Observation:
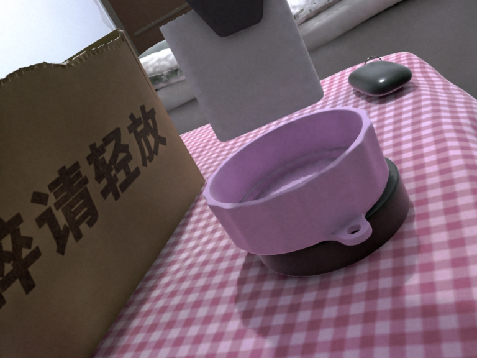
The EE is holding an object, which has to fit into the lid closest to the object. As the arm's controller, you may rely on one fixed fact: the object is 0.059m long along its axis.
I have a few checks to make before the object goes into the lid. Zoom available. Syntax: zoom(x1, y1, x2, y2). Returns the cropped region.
zoom(150, 20, 440, 310)
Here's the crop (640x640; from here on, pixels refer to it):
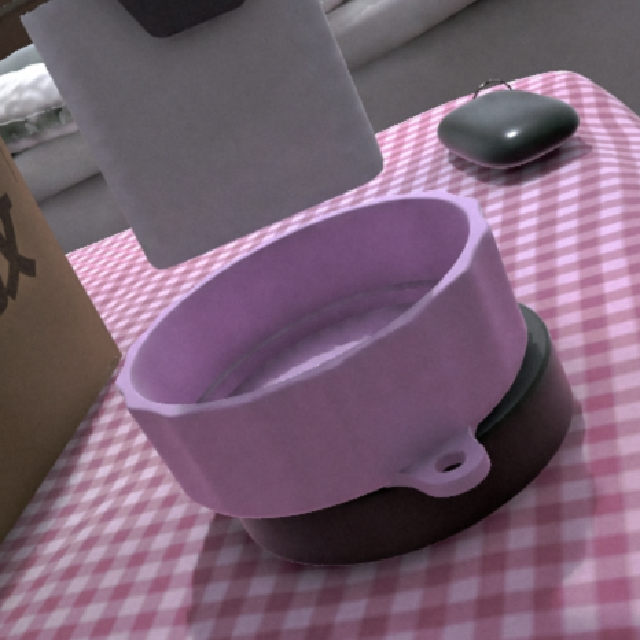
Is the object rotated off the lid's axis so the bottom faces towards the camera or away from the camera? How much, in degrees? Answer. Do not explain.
away, 1 degree
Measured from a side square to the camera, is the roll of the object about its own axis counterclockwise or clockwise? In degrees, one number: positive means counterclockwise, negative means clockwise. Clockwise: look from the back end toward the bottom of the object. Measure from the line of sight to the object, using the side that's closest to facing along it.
-8
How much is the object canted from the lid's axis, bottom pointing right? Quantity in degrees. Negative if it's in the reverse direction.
-1
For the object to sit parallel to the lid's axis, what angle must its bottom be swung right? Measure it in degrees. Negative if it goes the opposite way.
+1
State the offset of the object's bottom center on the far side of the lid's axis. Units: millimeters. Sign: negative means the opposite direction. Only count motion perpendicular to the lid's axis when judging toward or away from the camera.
+0.4
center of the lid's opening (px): (291, 294)
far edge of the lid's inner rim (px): (268, 245)
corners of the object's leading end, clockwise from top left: (167, 228), (375, 136), (390, 177), (150, 280)
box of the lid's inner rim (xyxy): [130, 201, 469, 403]
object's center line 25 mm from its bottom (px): (202, 65)
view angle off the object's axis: 75 degrees
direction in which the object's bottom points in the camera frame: [0.44, 0.82, 0.36]
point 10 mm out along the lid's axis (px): (266, 244)
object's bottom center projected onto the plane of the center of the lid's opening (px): (307, 285)
